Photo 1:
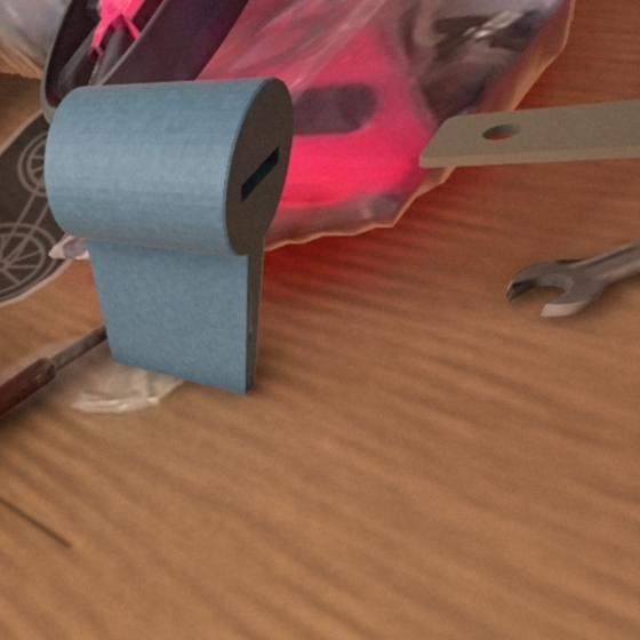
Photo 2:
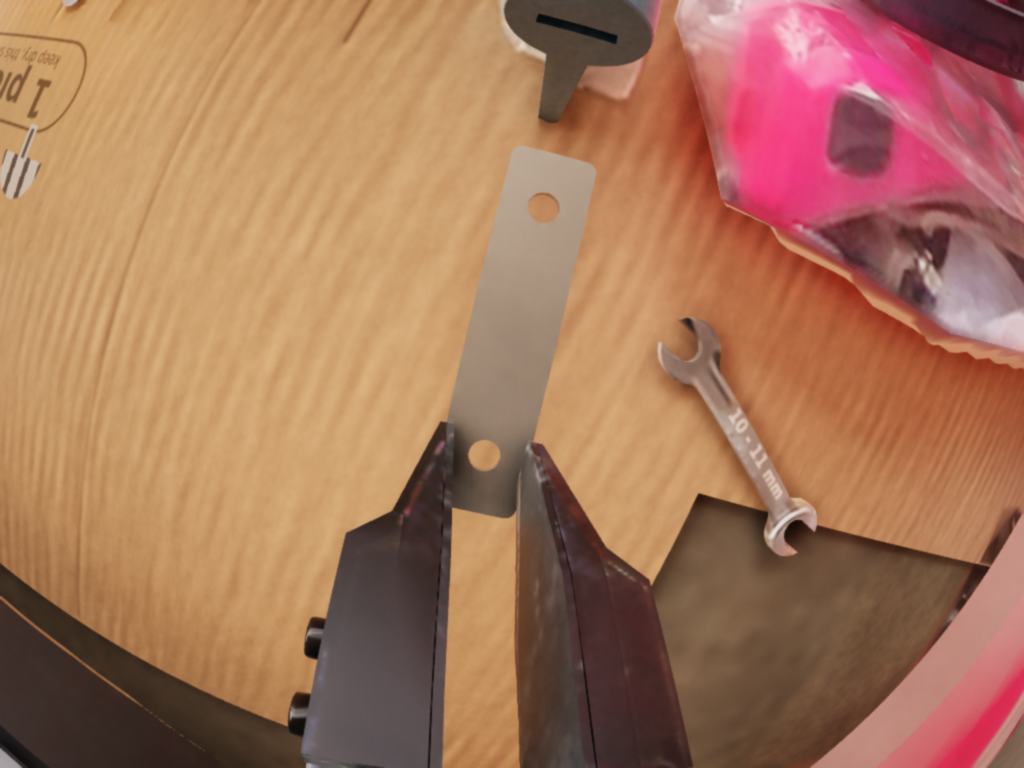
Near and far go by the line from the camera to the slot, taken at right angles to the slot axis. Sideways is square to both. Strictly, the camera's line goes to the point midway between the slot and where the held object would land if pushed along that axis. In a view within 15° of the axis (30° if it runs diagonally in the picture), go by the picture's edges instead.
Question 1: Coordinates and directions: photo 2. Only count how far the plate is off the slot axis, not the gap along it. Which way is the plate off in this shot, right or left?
It's off to the right.

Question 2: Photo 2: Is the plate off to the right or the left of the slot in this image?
The right

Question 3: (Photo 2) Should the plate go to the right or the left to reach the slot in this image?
The left

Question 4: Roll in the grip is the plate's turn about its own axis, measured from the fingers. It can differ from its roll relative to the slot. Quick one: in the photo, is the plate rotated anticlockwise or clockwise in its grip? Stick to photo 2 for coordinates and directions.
It's rotated anticlockwise in its grip.

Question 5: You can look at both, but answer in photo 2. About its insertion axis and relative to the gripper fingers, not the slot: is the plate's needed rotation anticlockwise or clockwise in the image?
clockwise

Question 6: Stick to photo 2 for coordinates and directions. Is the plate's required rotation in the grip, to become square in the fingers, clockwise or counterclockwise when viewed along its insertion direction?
Clockwise

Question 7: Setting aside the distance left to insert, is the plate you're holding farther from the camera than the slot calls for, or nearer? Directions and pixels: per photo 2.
Nearer

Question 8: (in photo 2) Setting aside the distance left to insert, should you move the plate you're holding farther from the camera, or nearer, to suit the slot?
Farther

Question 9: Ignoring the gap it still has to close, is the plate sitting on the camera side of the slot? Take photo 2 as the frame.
Yes

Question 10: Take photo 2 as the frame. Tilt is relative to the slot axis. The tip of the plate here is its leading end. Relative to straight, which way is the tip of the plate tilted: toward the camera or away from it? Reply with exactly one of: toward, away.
away

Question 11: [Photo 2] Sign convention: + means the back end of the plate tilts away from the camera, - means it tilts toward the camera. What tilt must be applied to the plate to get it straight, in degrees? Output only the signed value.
+4
